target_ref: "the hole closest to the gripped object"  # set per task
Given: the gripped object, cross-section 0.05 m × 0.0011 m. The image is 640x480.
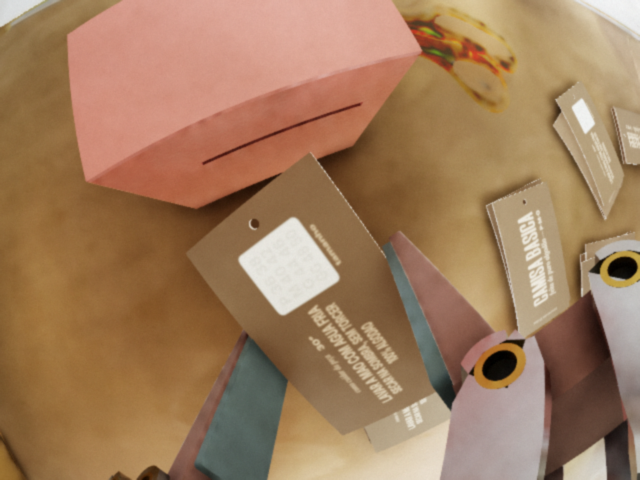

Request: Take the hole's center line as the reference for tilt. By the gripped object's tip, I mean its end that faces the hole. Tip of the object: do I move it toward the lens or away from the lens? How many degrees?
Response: Away from the lens, 2°

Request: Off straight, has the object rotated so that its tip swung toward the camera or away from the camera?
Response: Toward the camera

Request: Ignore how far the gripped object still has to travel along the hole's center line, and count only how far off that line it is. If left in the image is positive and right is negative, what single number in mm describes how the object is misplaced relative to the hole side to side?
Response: +19.2 mm

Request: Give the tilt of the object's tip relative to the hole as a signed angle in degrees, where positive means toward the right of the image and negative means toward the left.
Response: -14°

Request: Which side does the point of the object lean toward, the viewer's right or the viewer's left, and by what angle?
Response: The viewer's left, 14°
